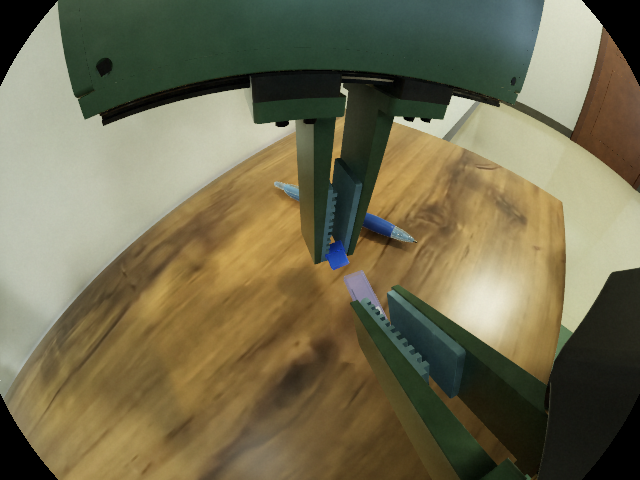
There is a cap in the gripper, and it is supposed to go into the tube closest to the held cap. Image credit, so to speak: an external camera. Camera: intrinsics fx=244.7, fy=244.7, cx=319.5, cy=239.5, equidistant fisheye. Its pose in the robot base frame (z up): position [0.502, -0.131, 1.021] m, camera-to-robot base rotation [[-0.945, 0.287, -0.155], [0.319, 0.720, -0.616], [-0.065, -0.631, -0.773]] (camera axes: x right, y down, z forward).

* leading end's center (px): (340, 266)
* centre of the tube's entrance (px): (353, 275)
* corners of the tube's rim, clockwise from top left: (344, 276), (361, 270), (361, 274), (344, 279)
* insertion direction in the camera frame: [0.32, 0.72, -0.62]
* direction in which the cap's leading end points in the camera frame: [0.32, 0.78, -0.53]
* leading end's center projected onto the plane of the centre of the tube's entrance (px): (343, 271)
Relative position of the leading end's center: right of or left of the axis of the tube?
left
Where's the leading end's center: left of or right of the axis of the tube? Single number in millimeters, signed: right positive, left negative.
-4
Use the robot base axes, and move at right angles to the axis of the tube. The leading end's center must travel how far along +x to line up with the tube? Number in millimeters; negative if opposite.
-6
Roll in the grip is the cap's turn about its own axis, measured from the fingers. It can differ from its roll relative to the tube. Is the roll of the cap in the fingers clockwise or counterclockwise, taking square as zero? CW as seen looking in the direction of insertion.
clockwise
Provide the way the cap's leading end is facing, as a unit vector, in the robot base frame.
[0.01, 0.99, -0.10]
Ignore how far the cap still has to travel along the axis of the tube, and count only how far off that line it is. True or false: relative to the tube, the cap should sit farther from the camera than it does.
True
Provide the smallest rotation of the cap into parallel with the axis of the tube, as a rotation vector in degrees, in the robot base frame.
[6, 0, 0]
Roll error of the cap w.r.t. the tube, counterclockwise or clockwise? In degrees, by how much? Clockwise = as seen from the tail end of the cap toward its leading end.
clockwise, 13.2°
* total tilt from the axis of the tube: 6.0°
